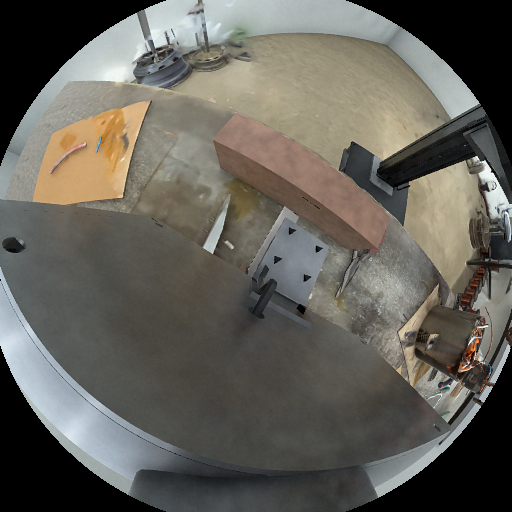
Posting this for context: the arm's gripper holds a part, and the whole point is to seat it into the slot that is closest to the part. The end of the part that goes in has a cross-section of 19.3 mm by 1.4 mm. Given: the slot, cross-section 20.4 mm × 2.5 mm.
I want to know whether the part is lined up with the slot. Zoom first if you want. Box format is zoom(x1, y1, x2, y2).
zoom(260, 160, 360, 260)
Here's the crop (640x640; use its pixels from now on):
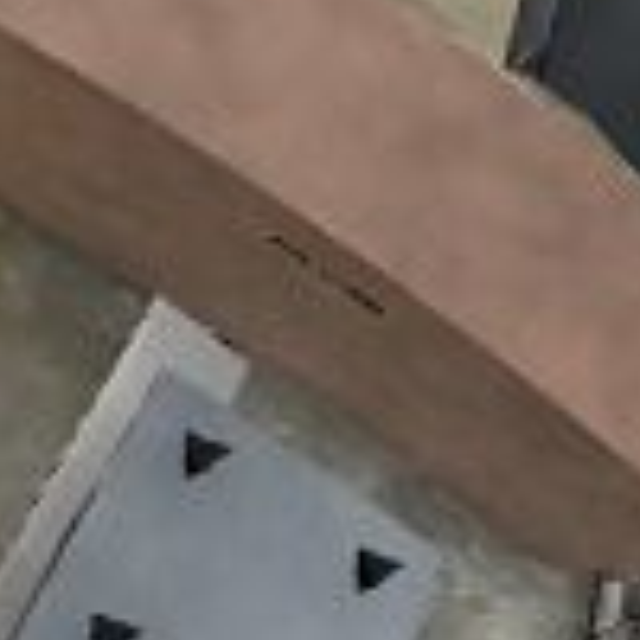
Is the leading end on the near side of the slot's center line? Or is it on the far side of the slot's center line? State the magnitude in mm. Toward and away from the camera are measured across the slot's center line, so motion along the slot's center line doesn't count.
Unclear from this view: somewhere between 2.0 mm to the near side and 9.0 mm to the far side. A closer look or another angle would help.
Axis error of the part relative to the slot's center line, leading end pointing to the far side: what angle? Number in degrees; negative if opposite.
-2
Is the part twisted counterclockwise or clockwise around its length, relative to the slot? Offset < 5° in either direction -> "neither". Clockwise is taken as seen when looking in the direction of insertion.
clockwise
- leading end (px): (204, 329)
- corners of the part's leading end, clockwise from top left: (156, 293), (160, 293), (251, 364), (246, 364)
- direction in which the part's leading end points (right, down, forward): [0.52, -0.85, -0.02]
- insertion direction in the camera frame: [0.52, -0.85, 0.01]
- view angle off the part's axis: 74°
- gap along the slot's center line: 16.7 mm
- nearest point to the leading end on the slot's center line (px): (276, 367)
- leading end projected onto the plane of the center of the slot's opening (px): (258, 240)
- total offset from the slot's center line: 11.9 mm
